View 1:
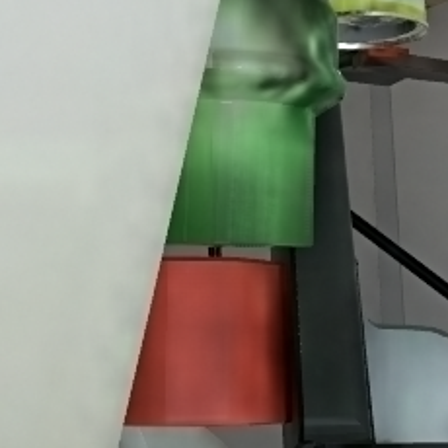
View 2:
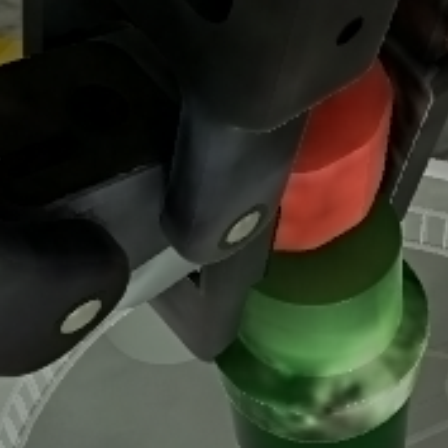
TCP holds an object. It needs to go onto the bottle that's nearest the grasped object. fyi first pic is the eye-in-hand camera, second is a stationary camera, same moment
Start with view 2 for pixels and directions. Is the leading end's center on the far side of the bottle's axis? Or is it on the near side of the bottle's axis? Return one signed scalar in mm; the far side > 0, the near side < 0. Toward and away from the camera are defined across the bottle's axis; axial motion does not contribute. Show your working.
View 2: leading end at (280, 169), bottle at (312, 234)
View 1: leading end at (188, 268), bottle at (213, 246)
Let g be the gap along the axis, d the offset away from view 2's camera, and s the offset to the right in view 2
s ≈ -3.3 mm
In view 2 it looks 7.7 mm out along the axis: 0.64 g + 0.77 d + 0.02 s = 7.7
In view 1 it looks 2.3 mm out along the axis: 1.0 g + 0.01 d - 0.01 s = 2.3
Solving: g = 2.2 mm, d = 8.3 mm
Answer: 8.3
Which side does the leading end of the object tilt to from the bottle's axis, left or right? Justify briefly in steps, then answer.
Leading end at (280, 169)
10 mm back along its center line: (282, 112)
If it were straight, that would be at (276, 106)
The difference has a component of 5.8 px right
At about 9.1 px/mm, that's 5.8 / 9.1 = 0.6 mm
Its rear end leans asin(0.6 / 10) = 3° that way, so its leading end points left
Answer: Left
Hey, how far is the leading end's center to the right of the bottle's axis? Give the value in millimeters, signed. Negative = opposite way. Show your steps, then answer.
Leading end at (280, 169), bottle at (312, 234)
Gap along the axis ≈ 2.2 mm
Pushed straight on, it lands at (281, 181)
Its miss has a component of 28.3 px left
Scale that way ≈ 8.6 px/mm
Offset = 28.3 / 8.6 = 3.3 mm
Answer: -3.3
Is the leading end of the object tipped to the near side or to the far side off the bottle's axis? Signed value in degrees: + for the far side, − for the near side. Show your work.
If it were straight, the object would be seen about 43° from end-on
It's seen about 38° from end-on
Its rear end leans 43 - 38 = 5° to the near side, so its leading end points to the far side
Answer: 5
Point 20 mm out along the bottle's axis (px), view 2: (307, 106)
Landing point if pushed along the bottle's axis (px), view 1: (188, 246)
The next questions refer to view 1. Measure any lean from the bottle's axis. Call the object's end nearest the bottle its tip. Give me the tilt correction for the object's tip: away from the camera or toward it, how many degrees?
Toward the camera, 6°
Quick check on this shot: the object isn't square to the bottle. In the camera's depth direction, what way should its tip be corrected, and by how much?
Toward the camera, 6°
